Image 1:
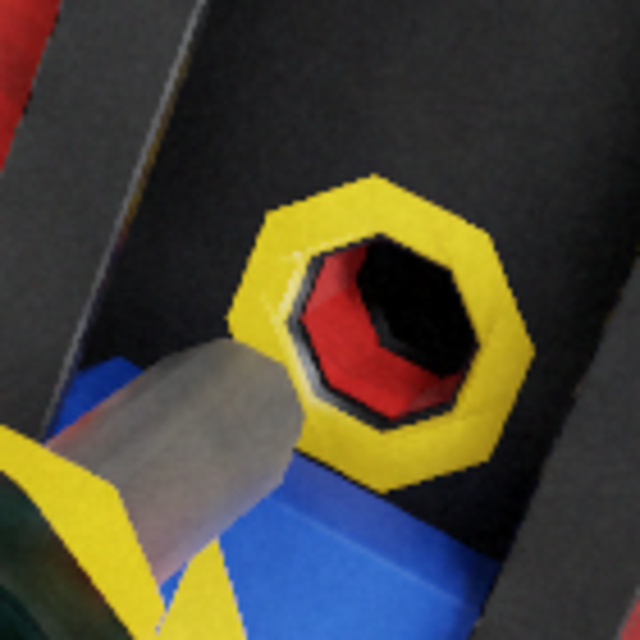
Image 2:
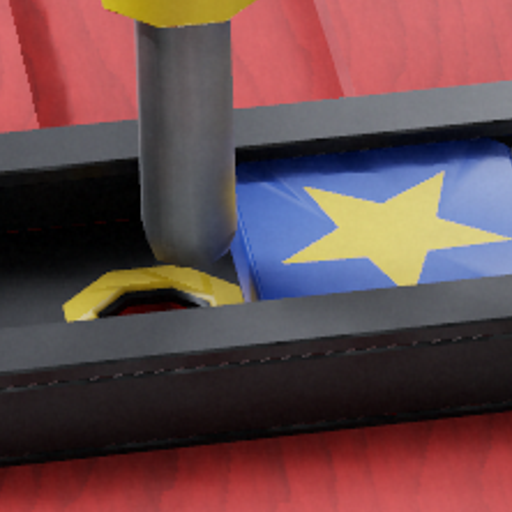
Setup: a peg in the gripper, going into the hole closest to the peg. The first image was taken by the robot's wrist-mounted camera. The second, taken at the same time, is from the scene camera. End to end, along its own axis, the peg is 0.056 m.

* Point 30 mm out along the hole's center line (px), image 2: (145, 60)
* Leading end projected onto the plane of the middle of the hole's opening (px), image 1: (310, 355)
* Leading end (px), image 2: (190, 250)
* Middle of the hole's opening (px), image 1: (378, 335)
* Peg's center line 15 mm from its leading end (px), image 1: (135, 488)
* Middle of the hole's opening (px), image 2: (156, 316)
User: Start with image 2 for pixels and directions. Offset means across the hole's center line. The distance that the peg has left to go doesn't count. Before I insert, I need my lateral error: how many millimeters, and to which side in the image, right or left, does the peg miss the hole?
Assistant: 4 mm, right
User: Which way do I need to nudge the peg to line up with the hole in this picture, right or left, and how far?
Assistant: Left, 4 mm
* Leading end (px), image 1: (244, 403)
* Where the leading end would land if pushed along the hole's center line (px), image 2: (193, 331)
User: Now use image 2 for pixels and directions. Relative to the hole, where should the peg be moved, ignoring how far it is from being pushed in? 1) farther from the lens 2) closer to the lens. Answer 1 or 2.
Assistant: 1
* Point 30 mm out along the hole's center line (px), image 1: (161, 495)
